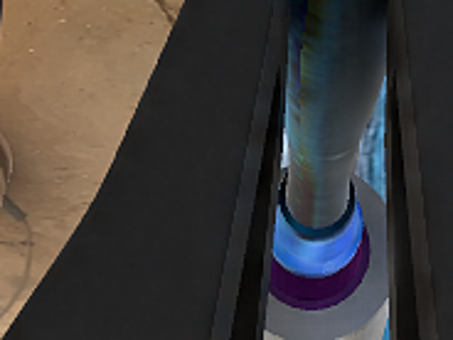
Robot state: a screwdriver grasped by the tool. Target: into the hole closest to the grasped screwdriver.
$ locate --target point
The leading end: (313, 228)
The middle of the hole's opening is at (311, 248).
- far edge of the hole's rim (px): (317, 198)
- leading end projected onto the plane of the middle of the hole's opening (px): (311, 250)
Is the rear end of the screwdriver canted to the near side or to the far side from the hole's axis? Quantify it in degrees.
near side, 4.5°
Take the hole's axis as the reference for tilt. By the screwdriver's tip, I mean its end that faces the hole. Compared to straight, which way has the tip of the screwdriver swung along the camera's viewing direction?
Away from the camera
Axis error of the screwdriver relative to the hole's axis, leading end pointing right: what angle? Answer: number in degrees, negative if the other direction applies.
0.0
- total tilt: 4.5°
